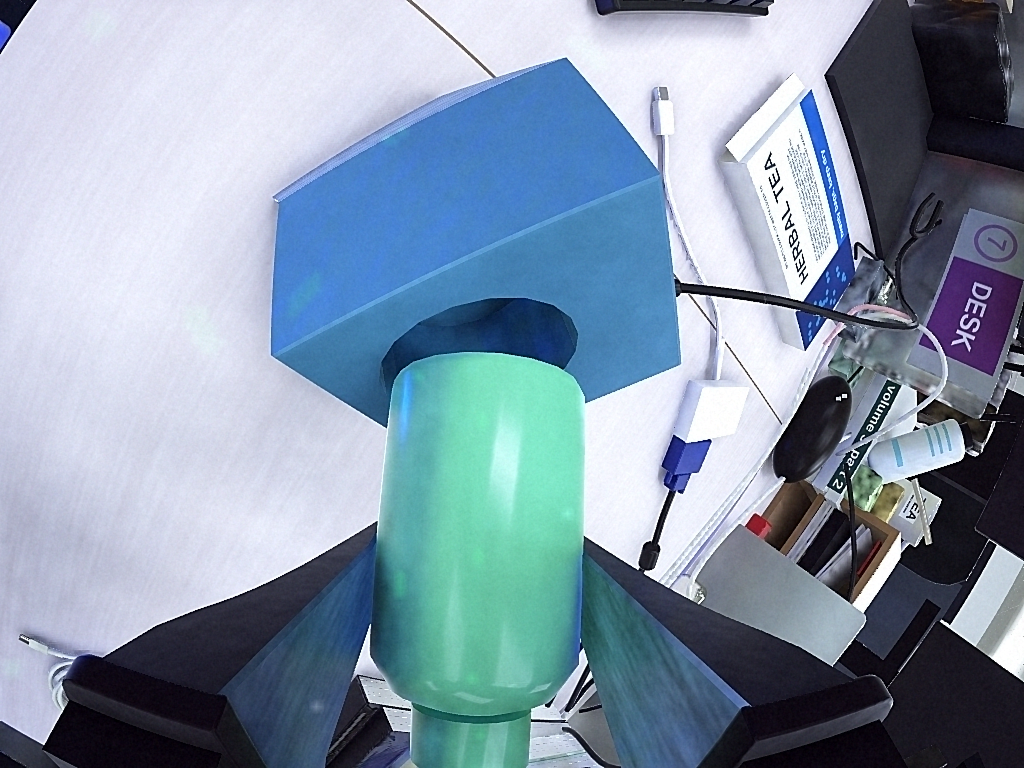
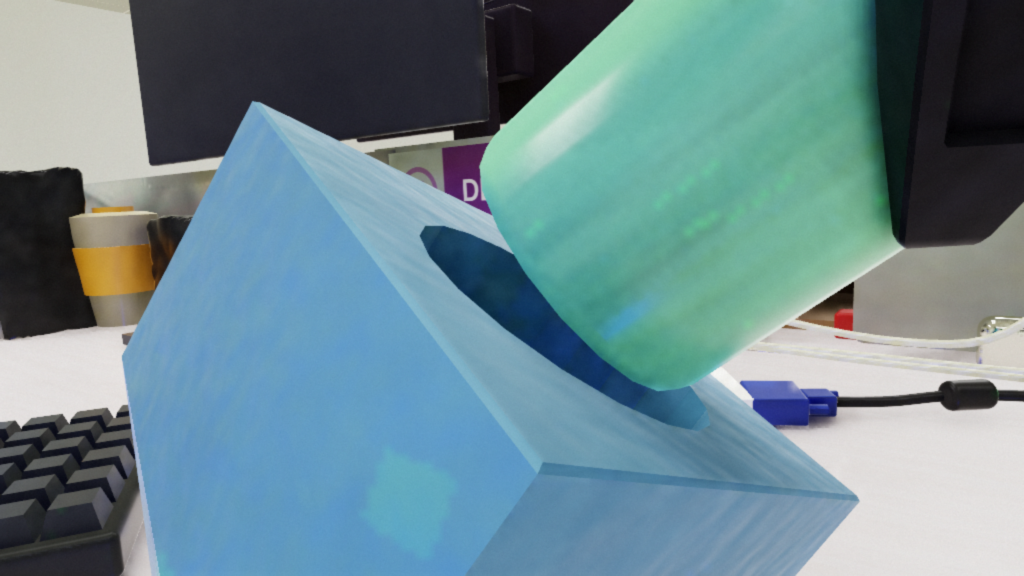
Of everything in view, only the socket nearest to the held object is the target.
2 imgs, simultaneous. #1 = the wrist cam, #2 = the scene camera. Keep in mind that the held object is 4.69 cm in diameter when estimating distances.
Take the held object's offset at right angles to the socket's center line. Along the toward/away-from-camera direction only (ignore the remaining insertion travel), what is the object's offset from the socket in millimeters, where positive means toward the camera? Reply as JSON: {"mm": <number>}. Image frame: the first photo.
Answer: {"mm": 2.6}

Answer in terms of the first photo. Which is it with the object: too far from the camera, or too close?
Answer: Too close to the camera, 2.6 mm.

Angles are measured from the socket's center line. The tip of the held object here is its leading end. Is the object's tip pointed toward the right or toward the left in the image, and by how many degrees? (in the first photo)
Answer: Toward the right, 18°

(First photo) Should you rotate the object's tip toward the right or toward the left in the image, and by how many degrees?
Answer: Toward the left, 18°

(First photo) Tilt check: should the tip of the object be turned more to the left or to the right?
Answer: left

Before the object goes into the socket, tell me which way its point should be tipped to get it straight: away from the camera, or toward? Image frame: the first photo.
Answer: Away
